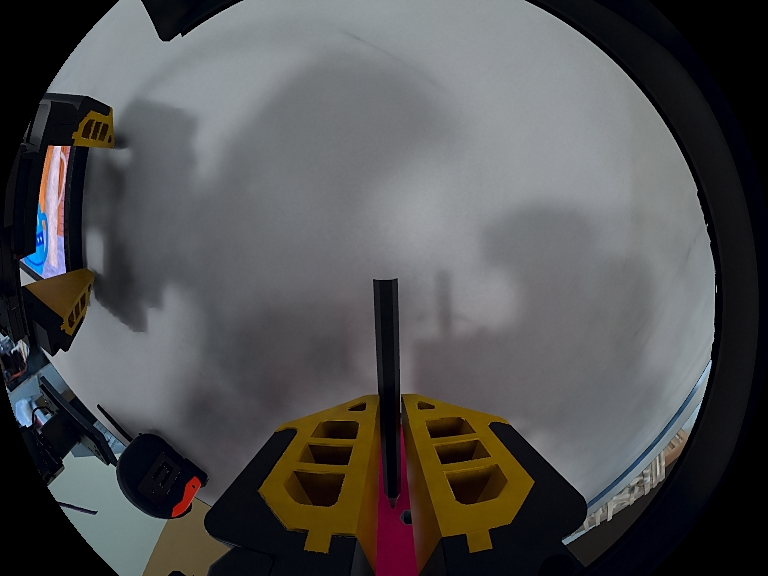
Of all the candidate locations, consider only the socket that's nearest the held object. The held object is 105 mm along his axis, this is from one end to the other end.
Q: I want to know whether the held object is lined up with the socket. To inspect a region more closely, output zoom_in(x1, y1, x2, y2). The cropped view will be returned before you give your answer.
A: zoom_in(340, 460, 440, 560)
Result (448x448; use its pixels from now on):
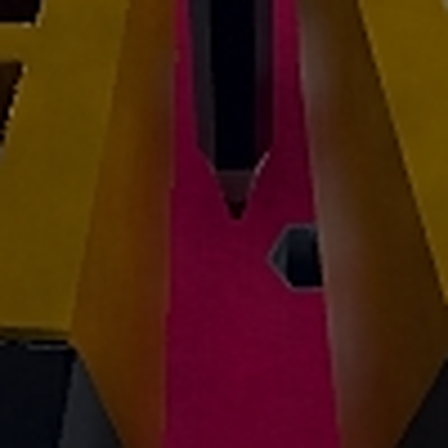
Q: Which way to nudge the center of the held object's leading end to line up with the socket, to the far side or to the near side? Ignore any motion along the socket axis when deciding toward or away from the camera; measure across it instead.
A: near side
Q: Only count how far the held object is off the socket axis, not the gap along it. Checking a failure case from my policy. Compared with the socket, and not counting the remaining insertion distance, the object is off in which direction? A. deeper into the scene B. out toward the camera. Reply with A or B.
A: A
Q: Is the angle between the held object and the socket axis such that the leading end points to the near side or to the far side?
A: near side
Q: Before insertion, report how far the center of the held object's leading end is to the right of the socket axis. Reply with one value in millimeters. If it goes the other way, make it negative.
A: -8
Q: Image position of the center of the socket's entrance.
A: [312, 256]
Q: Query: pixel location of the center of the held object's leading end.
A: [237, 215]
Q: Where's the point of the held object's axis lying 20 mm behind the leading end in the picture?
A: [233, 102]
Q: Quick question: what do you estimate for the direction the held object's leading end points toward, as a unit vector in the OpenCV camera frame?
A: [0.04, 0.99, 0.14]
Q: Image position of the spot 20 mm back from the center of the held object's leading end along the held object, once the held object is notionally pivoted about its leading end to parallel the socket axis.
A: [236, 128]
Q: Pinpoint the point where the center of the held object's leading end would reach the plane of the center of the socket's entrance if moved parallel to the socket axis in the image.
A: [237, 233]
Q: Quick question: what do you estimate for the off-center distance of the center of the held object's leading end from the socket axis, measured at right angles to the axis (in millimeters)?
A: 8
